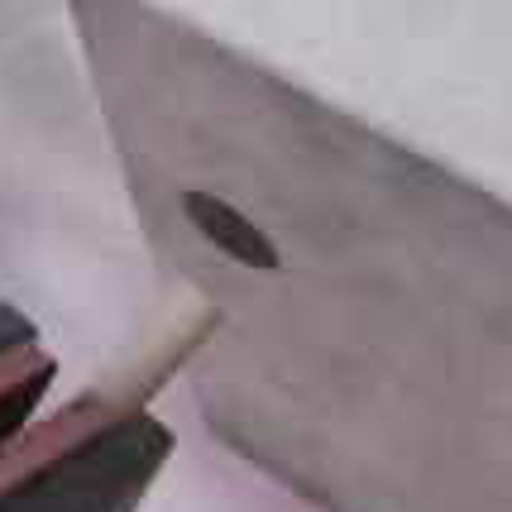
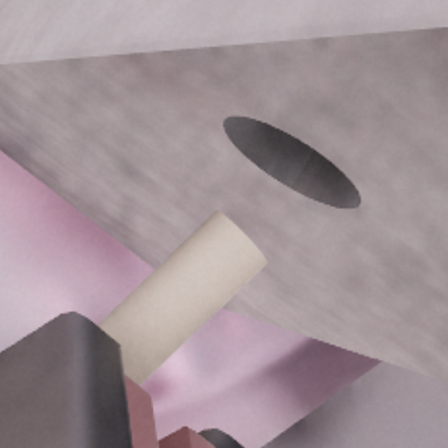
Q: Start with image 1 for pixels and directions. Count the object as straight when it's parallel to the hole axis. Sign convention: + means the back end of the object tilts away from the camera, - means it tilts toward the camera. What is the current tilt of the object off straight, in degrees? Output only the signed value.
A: +13

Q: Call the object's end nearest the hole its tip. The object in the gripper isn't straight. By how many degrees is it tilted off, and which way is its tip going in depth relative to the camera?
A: 13°, tip toward the camera

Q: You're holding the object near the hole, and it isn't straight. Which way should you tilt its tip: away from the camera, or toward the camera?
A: away

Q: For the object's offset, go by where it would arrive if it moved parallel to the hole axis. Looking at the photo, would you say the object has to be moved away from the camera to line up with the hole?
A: No

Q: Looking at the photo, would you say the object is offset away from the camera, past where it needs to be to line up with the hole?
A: Yes

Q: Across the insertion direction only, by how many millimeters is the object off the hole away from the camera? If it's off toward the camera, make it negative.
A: +2 mm

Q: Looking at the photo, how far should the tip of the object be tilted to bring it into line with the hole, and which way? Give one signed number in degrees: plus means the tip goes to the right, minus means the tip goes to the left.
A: -4°

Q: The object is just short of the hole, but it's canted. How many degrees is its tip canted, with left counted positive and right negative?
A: -4°

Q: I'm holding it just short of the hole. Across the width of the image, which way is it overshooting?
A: To the right.
